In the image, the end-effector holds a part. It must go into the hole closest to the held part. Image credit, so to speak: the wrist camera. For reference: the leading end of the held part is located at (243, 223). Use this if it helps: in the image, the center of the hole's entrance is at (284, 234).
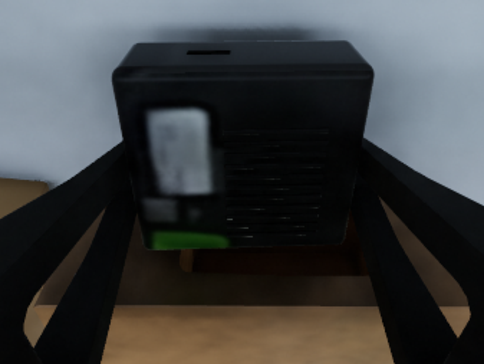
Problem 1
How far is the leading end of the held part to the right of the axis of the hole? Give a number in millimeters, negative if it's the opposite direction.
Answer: -16

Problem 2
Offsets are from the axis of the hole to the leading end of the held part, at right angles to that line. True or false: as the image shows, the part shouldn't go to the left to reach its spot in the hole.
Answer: True

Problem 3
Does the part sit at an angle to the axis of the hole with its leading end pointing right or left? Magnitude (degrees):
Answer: 2° right

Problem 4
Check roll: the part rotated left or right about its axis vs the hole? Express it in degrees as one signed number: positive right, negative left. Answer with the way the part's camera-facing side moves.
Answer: 1

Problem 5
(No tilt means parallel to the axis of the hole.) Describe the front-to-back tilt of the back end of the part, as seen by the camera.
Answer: Leaning away from the camera
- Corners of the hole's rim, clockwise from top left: (189, 199), (371, 201), (400, 276), (176, 274)
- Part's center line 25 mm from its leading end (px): (243, 172)
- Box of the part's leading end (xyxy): [143, 197, 344, 253]
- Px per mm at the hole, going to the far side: 2.6
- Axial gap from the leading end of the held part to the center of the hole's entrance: 4 mm
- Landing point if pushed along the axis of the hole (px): (243, 229)
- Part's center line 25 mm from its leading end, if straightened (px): (245, 177)
